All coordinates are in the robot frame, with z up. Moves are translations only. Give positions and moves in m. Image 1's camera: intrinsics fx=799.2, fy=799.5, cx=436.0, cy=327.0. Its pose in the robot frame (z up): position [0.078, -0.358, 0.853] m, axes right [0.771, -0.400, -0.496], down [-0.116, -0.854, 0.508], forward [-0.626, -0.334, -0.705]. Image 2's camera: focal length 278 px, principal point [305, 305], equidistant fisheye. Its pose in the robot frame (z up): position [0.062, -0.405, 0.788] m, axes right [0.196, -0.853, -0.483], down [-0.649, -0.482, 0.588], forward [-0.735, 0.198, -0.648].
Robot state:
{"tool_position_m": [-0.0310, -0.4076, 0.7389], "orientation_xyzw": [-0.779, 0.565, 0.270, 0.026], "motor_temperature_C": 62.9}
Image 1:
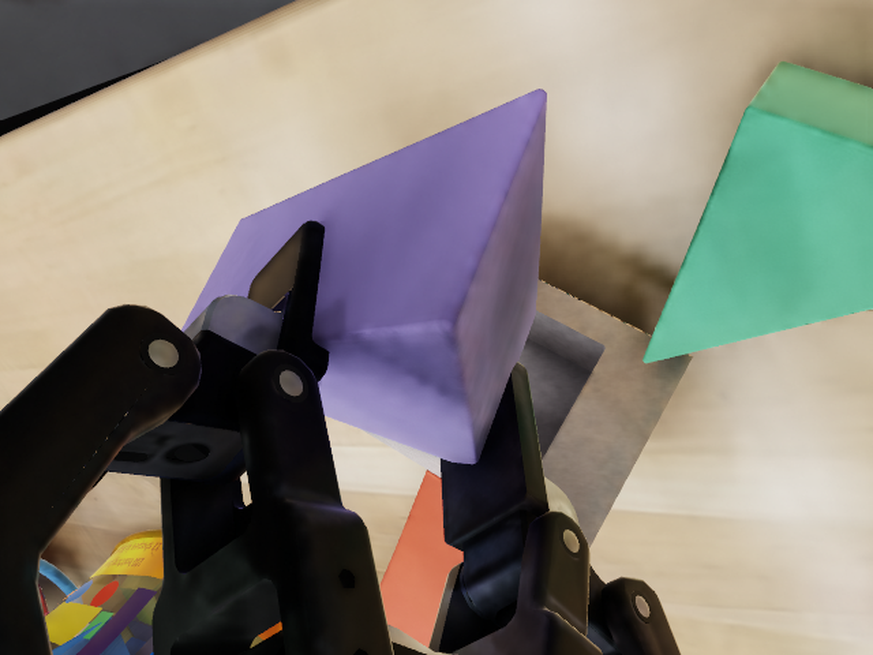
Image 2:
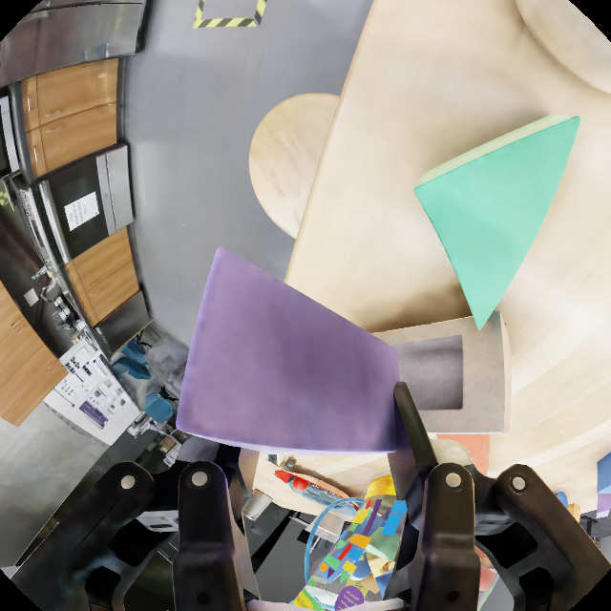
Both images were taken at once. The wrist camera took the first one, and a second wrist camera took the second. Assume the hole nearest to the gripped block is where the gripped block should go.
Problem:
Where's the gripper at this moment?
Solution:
[-0.0310, -0.4076, 0.7389]
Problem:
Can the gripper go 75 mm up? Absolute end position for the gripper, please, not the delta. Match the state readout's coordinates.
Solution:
[-0.0310, -0.4076, 0.8139]
